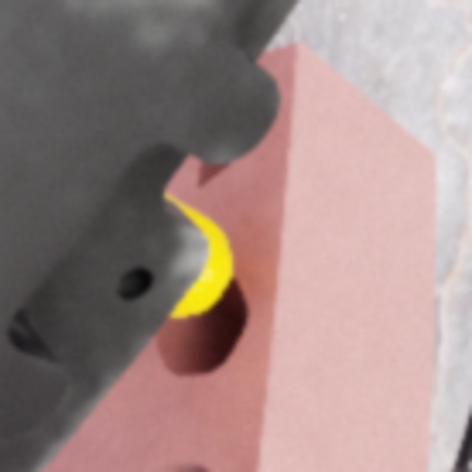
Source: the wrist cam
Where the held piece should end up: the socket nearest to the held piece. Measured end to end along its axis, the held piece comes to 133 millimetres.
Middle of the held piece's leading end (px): (214, 283)
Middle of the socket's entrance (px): (200, 322)
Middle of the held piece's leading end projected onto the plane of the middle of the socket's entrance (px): (220, 287)
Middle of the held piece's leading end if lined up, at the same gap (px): (194, 319)
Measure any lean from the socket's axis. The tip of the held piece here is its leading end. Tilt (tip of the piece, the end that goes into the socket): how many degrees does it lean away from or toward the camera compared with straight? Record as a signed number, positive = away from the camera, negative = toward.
-14°
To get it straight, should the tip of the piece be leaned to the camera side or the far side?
Lean it 14° to the far side.
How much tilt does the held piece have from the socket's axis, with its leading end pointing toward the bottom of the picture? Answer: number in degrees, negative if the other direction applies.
1
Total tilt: 14°
